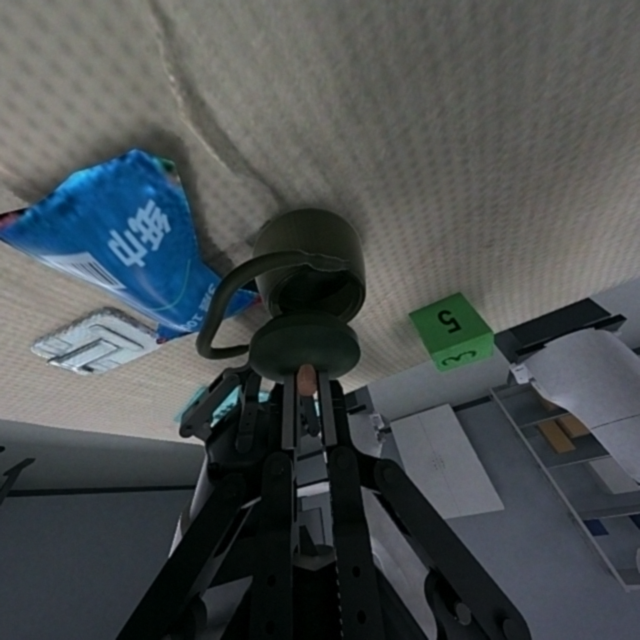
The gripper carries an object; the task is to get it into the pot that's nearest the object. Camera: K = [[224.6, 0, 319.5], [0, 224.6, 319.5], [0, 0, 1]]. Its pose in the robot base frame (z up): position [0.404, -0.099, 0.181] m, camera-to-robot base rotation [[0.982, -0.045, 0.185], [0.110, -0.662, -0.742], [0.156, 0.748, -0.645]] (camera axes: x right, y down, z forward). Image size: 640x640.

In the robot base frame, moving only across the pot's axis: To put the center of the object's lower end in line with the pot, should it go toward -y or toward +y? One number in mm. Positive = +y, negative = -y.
-4.5

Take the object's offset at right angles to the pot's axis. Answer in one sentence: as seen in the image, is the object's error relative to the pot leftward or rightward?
Its error is leftward.

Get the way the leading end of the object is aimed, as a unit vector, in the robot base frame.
[0.08, 0.00, -1.00]

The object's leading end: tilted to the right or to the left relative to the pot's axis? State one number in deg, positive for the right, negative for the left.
+5

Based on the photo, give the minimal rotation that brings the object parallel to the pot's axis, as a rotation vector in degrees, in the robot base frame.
[0, 5, 0]

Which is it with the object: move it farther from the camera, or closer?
Move it farther from the camera, 7.1 mm.
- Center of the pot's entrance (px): [317, 305]
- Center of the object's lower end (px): [305, 340]
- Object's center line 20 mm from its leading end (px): [306, 368]
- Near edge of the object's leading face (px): [298, 309]
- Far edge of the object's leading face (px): [310, 362]
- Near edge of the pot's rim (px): [312, 268]
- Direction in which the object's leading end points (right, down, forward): [-0.08, -0.75, 0.66]
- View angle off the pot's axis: 46°
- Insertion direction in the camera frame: [-0.16, -0.75, 0.64]
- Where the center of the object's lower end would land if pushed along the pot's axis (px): [299, 302]
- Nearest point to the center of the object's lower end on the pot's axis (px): [325, 343]
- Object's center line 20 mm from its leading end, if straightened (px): [308, 368]
